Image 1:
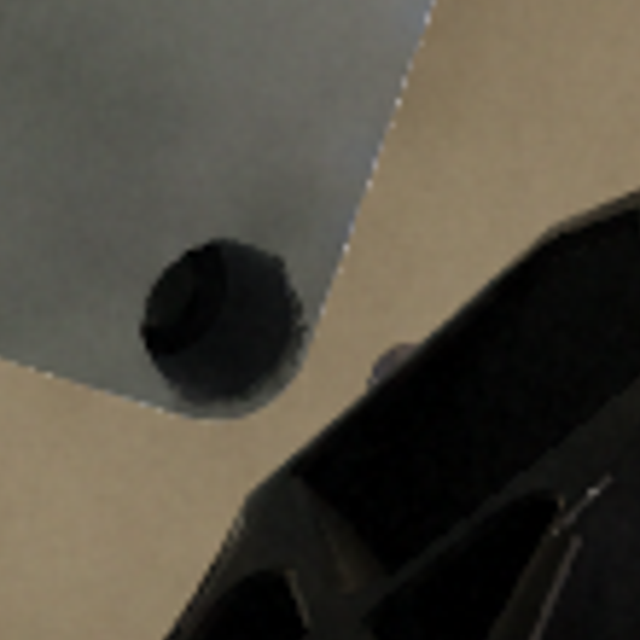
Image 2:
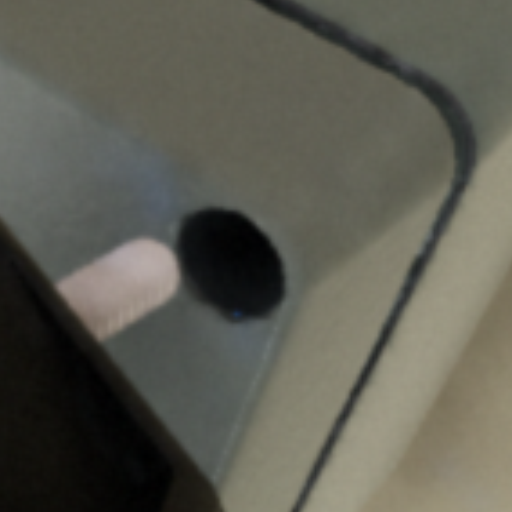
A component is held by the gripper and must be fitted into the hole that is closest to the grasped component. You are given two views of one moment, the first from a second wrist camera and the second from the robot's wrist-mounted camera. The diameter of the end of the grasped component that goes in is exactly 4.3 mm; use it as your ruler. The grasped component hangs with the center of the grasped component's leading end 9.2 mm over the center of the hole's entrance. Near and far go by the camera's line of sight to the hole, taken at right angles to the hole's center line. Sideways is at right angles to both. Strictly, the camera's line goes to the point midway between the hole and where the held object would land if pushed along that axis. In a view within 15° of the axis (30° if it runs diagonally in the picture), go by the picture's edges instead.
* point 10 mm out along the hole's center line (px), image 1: (307, 368)
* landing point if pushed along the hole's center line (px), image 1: (316, 340)
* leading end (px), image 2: (157, 265)
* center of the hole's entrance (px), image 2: (226, 266)
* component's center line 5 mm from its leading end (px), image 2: (104, 297)

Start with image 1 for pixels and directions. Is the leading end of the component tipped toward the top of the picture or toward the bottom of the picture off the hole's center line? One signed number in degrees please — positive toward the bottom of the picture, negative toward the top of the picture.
+5

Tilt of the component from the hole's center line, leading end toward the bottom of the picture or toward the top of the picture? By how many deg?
5° down
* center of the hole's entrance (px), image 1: (223, 322)

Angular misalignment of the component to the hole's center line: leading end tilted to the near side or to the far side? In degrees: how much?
1° to the near side
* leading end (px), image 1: (399, 382)

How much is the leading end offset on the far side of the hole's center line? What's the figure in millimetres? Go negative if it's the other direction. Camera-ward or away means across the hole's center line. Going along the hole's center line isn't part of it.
+5.0

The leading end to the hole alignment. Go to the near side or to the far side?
near side
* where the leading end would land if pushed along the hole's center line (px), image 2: (241, 202)
